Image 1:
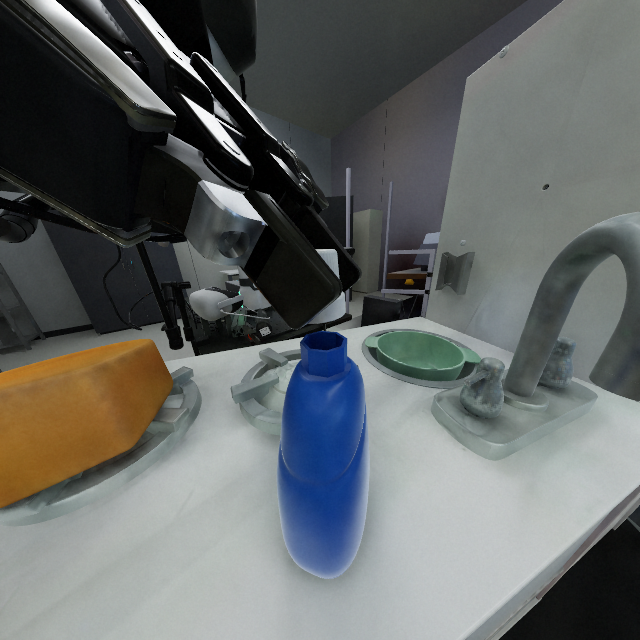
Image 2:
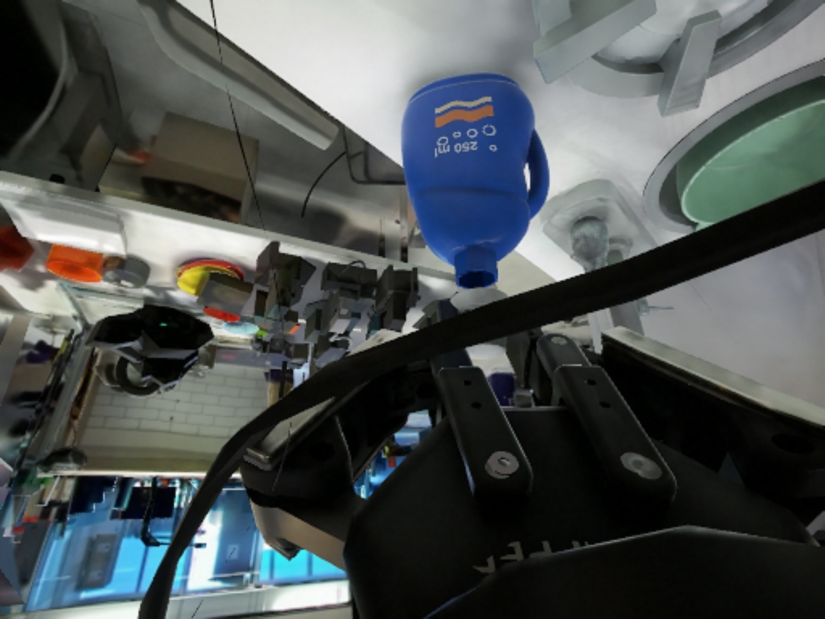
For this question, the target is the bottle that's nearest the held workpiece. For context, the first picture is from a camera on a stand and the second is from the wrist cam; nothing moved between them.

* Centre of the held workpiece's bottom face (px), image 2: [479, 300]
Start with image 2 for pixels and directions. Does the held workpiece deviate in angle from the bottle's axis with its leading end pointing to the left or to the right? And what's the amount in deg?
Right, 1°
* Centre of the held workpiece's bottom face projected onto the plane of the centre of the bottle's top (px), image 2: [476, 275]
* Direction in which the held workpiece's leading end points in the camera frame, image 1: [0.04, 0.93, 0.36]
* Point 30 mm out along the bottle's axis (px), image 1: [321, 266]
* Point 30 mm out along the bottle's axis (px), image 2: [482, 342]
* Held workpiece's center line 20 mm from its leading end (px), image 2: [482, 344]
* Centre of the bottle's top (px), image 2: [476, 280]
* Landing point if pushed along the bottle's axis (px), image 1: [315, 339]
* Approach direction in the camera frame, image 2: [-0.02, -0.91, 0.42]
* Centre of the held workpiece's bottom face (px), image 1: [313, 312]
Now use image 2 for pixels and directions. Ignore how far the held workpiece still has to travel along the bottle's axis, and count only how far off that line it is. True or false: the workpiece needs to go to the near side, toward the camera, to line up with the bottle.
False
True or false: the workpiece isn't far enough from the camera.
True
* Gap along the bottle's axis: 12.1 mm
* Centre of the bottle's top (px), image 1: [323, 340]
